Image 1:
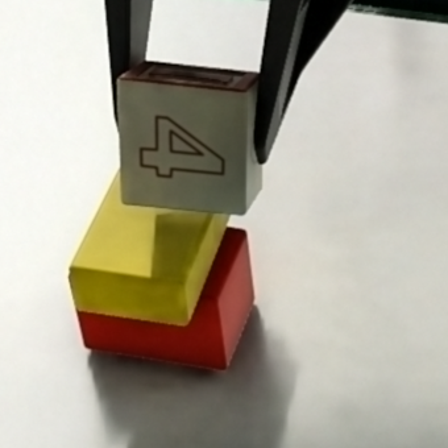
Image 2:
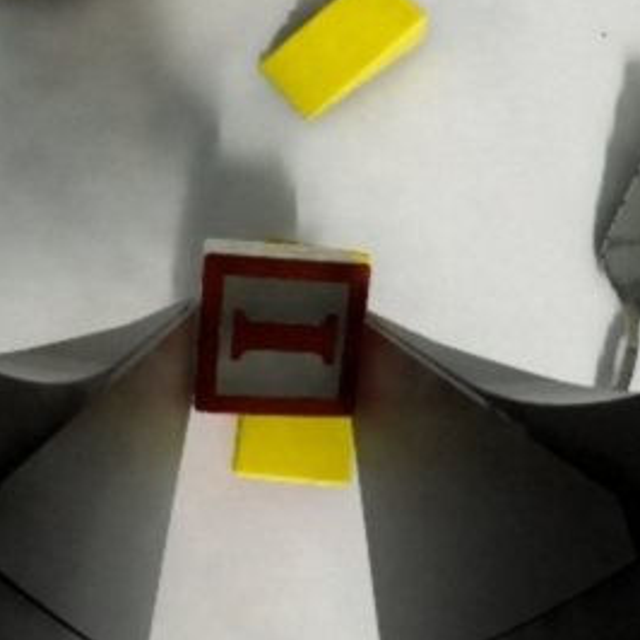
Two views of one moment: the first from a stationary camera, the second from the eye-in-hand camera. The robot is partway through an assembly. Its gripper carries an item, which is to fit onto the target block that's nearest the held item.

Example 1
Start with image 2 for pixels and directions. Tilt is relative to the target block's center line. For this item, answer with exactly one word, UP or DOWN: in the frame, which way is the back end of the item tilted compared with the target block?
DOWN

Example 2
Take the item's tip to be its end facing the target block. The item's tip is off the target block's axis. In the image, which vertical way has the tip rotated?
Up

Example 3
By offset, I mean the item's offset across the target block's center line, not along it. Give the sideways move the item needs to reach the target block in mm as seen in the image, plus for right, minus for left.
+11.4 mm

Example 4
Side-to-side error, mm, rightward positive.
-11.4 mm

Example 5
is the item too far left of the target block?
yes

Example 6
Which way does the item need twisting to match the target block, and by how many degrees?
Clockwise, 5°

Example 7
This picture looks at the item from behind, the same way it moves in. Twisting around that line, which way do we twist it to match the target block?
Clockwise.

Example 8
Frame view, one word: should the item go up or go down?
down
